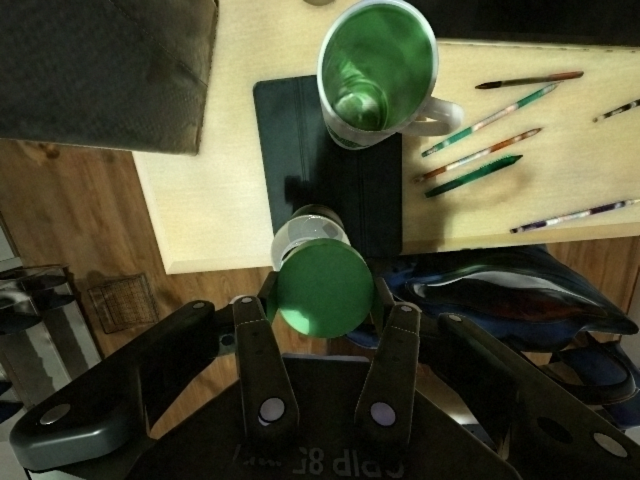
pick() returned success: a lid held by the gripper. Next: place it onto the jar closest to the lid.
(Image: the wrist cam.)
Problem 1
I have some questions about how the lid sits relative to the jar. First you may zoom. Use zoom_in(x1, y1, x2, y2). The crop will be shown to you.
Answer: zoom_in(220, 170, 380, 330)
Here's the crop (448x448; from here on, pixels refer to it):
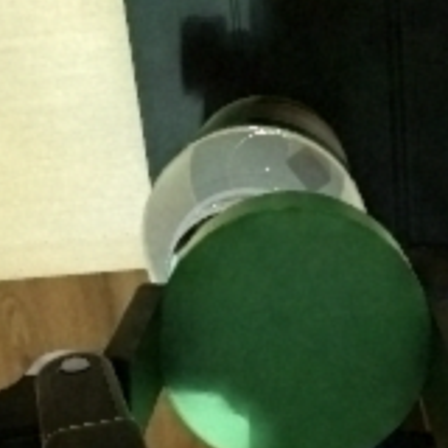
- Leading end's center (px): (292, 315)
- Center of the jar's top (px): (246, 285)
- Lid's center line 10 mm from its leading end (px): (292, 330)
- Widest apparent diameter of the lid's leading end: 253 px
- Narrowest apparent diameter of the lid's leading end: 240 px
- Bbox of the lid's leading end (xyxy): [166, 190, 418, 431]
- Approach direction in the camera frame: [0.03, -0.25, 0.97]
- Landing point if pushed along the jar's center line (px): (293, 260)
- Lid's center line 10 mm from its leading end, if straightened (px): (291, 334)
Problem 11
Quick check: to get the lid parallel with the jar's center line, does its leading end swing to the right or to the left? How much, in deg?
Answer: 0 deg
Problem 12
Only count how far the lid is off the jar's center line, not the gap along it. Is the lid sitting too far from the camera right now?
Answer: No
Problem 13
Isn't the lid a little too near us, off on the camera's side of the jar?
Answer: Yes
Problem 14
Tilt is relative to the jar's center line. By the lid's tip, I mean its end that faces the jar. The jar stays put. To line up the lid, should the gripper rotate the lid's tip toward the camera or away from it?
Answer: Rotate the tip 5° toward the camera.
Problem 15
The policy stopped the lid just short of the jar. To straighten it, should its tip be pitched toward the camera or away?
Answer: Its tip should be pitched toward the camera.
